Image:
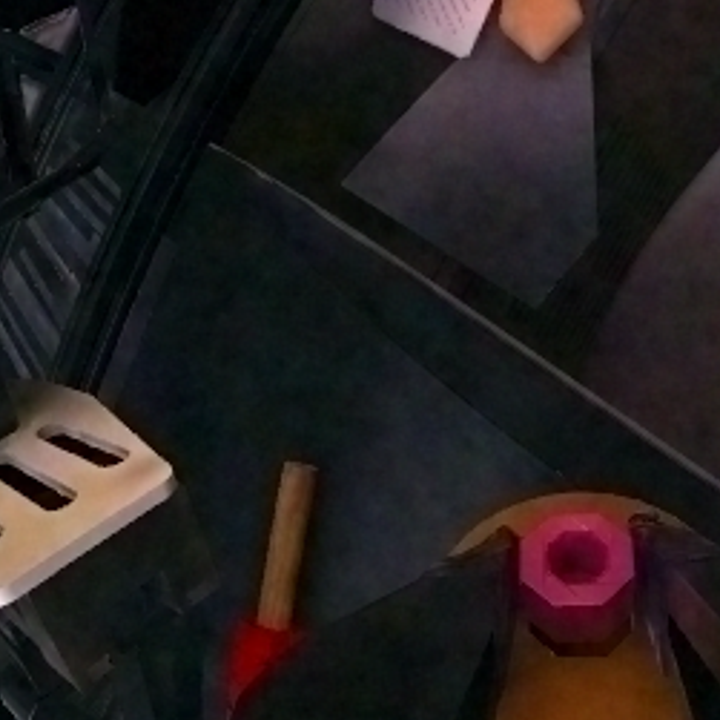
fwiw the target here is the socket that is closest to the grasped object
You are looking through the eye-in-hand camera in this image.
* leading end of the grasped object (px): (578, 597)
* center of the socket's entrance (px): (581, 611)
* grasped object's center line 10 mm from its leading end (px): (577, 567)
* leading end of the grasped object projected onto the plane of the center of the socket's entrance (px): (578, 619)

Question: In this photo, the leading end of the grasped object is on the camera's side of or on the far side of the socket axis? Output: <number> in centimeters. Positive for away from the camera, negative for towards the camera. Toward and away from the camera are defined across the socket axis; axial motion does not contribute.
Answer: -0.2

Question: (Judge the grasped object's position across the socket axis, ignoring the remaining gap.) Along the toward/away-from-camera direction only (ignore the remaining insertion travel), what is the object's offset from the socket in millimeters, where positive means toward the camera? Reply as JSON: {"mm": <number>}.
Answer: {"mm": 2}
